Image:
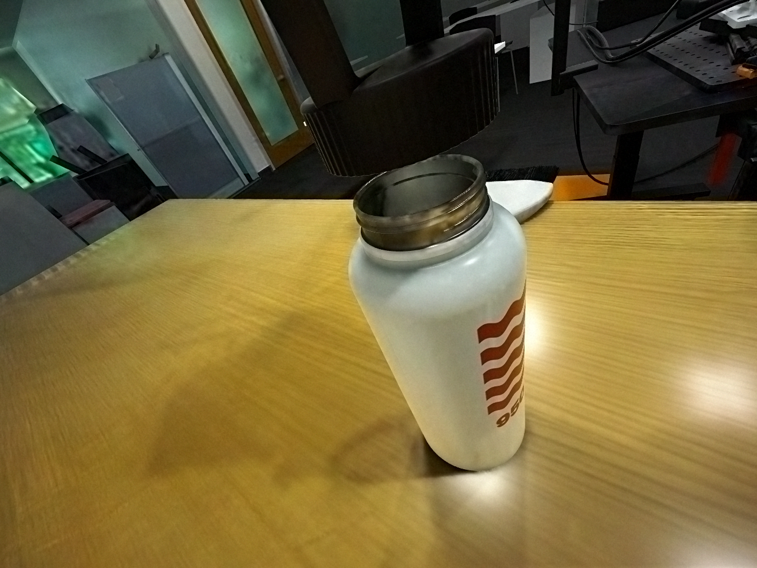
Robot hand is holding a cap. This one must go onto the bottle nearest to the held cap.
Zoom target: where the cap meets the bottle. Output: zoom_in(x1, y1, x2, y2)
zoom_in(240, 0, 580, 340)
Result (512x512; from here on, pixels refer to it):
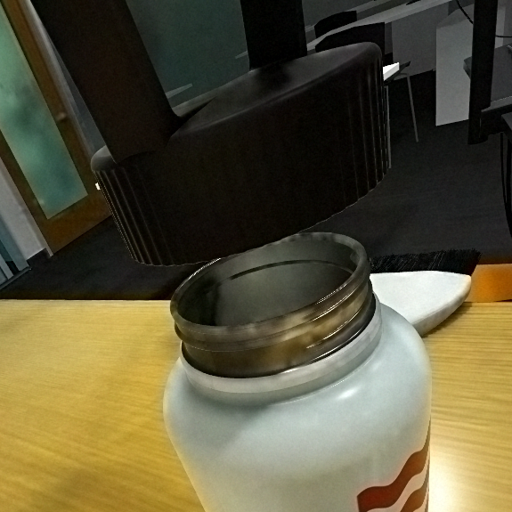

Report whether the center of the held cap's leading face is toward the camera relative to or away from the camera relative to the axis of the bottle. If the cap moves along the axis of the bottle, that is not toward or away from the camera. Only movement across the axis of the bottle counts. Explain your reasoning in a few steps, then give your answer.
Leading end at (249, 205), bottle at (262, 274)
Gap along the axis ≈ 20.5 mm
Pushed straight on, it lands at (267, 278)
Its miss has a component of 5.1 px toward the camera
Scale that way ≈ 1.37 px/mm
Offset = 5.1 / 1.37 = 3.7 mm
=> Toward

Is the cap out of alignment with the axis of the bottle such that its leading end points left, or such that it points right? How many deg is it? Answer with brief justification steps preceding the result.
Leading end at (249, 205)
30 mm back along its center line: (214, 65)
If it were straight, that would be at (216, 64)
The difference has a component of 2.6 px left
At about 4.69 px/mm, that's 2.6 / 4.69 = 0.6 mm
Its top leans asin(0.6 / 30) = 1° that way, so its leading end points right
=> Right, 1°
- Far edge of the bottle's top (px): (254, 241)
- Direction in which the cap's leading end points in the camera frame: [0.32, 0.73, 0.60]
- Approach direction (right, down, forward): [0.30, 0.73, 0.62]
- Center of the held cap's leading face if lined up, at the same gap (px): (244, 202)
